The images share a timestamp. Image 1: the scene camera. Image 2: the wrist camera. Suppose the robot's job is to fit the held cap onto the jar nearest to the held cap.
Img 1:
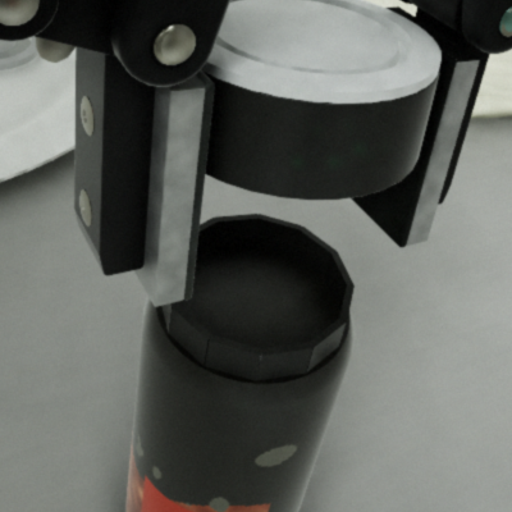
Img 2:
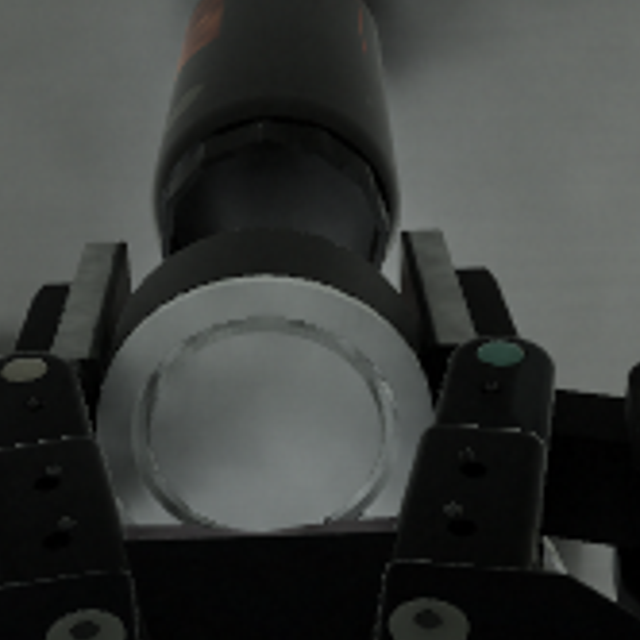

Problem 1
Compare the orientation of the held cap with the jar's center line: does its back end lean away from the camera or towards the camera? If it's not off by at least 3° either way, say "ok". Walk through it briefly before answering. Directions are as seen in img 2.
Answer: Leading end at [266, 370]
10 mm back along its center line: [265, 408]
If it were straight, that would be at [264, 416]
The difference has a component of 7.8 px towards the camera
At about 6.38 px/mm, that's 7.8 / 6.38 = 1.2 mm
Its back end leans asin(1.2 / 10) = 7° that way, so its leading end points away from the camera
Answer: towards
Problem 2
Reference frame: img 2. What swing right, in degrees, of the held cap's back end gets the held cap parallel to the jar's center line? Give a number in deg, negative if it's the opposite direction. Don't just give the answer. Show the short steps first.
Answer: Leading end at [266, 370]
10 mm back along its center line: [265, 408]
If it were straight, that would be at [264, 416]
The difference has a component of 1.1 px right
At about 7.95 px/mm, that's 1.1 / 7.95 = 0.1 mm
Its back end leans asin(0.1 / 10) = 1° that way, so its leading end points left
Answer: -1
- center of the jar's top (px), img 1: [259, 277]
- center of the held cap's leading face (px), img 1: [289, 128]
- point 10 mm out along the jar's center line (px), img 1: [268, 237]
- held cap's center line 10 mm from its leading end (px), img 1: [298, 71]
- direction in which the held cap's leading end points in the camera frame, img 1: [-0.14, 0.86, 0.50]
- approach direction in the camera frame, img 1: [-0.18, 0.79, 0.59]
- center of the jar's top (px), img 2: [274, 243]
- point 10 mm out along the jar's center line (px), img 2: [272, 276]
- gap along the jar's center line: 34.0 mm
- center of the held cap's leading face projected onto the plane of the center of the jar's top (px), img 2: [271, 244]
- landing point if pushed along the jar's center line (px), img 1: [258, 278]
